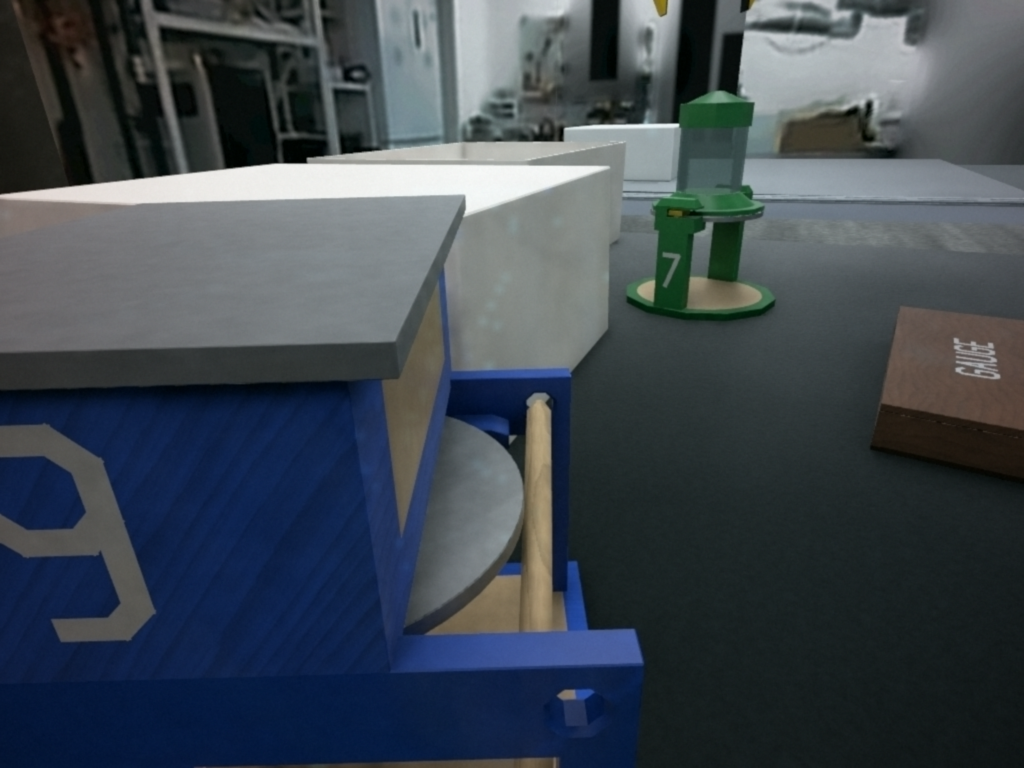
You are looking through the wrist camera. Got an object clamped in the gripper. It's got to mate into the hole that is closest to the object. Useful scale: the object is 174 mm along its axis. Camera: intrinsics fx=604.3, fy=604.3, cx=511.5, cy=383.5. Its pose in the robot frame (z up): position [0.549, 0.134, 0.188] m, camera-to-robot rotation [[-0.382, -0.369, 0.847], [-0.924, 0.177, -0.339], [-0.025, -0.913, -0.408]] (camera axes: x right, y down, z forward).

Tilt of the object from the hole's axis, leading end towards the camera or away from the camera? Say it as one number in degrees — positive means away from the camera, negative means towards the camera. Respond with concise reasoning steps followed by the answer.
If it were straight, the object would be seen about 27° from end-on
It's seen about 41° from end-on
Its tail end leans 41 - 27 = 14° away from the camera, so its leading end points towards the camera
Answer: -14

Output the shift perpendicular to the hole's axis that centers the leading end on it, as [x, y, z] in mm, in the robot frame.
[-0.2, -0.5, -2.8]

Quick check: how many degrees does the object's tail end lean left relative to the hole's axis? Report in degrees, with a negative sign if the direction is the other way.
5

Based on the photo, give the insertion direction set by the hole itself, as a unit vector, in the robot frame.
[0.93, -0.37, 0.01]

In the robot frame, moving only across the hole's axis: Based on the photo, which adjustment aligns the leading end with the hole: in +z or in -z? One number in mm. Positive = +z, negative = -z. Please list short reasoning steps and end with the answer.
Move right ≈ 0.2 mm, along [-0.37, -0.92, 0.10]
Move away from the camera ≈ 2.8 mm, along [-0.03, -0.10, -0.99]
z: 0.2 × 0.1 + 2.8 × -0.99 = -2.8 mm
Answer: -2.8

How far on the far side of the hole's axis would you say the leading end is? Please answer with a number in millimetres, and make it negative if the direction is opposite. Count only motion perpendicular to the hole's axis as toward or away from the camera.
-2.8

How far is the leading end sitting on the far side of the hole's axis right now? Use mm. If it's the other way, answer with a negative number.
-2.8

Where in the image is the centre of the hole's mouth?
[540, 406]

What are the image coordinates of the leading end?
[539, 402]

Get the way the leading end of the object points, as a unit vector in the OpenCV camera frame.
[0.04, -0.63, 0.78]

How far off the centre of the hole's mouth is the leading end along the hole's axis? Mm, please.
2.6 mm

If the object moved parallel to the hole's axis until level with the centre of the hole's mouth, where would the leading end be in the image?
[538, 399]
